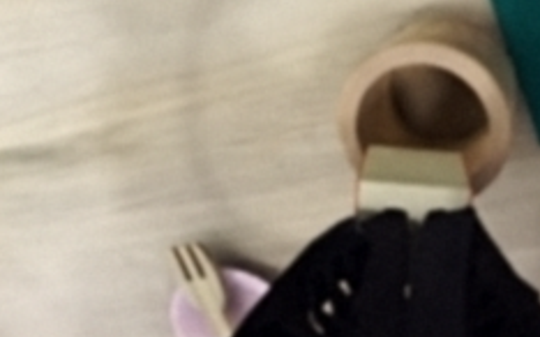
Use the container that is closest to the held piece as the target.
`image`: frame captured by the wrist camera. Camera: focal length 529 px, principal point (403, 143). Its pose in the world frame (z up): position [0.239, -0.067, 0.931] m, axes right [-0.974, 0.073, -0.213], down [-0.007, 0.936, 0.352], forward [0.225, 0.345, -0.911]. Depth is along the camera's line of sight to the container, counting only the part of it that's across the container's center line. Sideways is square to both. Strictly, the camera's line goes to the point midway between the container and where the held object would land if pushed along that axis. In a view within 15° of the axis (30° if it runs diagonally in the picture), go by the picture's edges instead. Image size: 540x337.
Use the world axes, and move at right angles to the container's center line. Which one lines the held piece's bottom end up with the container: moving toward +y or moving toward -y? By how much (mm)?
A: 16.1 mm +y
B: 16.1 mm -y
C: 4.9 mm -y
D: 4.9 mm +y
B

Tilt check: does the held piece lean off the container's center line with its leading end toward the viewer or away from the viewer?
Away

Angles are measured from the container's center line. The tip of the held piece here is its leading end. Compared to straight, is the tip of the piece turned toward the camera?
No

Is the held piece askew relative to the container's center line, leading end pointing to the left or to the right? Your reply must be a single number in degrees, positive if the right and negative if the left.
-8.8

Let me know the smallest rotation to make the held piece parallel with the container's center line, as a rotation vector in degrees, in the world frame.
[-2, 11, 0]

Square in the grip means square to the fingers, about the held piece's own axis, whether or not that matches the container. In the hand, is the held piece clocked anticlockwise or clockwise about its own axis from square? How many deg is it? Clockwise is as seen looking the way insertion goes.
Clockwise, 2.3 degrees

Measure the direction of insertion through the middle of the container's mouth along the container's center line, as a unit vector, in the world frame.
[0.00, 0.00, -1.00]

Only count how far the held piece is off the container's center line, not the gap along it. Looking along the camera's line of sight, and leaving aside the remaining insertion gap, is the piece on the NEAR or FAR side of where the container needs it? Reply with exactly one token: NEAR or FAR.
FAR

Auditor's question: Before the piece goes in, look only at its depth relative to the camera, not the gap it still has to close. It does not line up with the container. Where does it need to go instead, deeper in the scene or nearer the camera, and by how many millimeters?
Nearer the camera, 15.0 mm

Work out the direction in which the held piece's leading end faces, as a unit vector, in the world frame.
[0.19, 0.04, -0.98]

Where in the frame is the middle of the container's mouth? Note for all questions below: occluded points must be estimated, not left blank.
(421, 131)

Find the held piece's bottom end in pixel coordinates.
(411, 191)

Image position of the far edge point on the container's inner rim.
(394, 185)

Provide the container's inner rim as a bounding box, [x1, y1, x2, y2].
[356, 63, 489, 191]

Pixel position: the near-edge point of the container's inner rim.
(450, 71)

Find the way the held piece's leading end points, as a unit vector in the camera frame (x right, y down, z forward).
[0.02, -0.31, 0.95]

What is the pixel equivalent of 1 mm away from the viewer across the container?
2.8

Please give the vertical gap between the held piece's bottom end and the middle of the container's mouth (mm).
12.2 mm

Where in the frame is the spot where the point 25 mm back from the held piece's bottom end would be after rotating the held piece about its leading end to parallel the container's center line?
(393, 232)

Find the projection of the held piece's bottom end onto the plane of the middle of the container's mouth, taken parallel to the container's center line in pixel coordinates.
(418, 176)

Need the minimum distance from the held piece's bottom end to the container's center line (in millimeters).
16.2 mm
